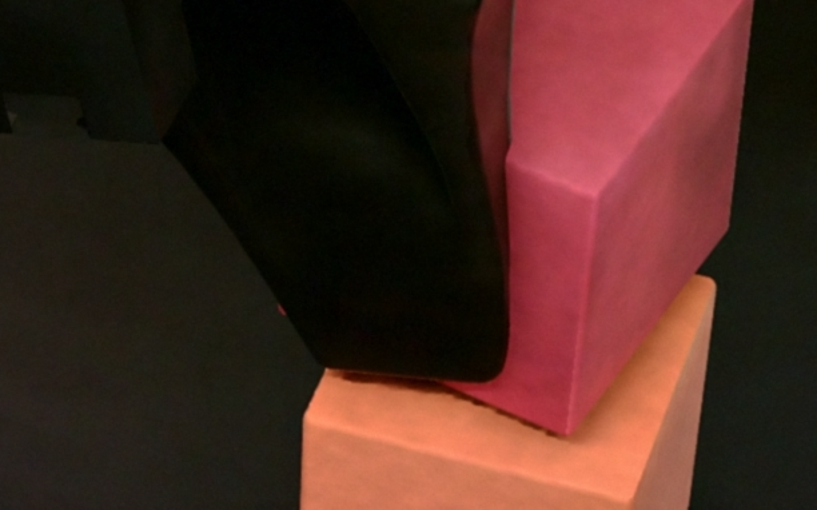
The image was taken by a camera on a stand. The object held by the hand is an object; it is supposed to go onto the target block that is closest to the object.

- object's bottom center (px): [506, 272]
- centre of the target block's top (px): [514, 345]
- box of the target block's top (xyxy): [299, 196, 721, 503]
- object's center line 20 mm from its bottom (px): [515, 132]
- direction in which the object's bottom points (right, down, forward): [-0.06, 0.74, 0.67]
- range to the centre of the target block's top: 48.1 cm
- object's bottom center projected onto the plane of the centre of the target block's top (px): [505, 289]
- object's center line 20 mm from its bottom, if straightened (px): [517, 131]

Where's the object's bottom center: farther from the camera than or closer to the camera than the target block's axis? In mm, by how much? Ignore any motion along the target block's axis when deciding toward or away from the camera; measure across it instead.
8.2 mm farther

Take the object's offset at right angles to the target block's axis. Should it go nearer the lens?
Yes

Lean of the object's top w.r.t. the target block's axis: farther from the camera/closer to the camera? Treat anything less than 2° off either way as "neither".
neither

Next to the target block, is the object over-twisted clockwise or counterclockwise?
clockwise

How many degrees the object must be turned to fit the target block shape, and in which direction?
13° counterclockwise

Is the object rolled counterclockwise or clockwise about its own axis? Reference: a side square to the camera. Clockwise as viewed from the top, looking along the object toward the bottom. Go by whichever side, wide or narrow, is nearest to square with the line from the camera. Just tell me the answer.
clockwise

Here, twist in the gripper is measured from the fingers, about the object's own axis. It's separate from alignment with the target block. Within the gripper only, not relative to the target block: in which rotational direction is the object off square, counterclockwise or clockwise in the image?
Clockwise

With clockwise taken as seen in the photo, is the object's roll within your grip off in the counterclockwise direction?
No
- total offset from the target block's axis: 8.3 mm
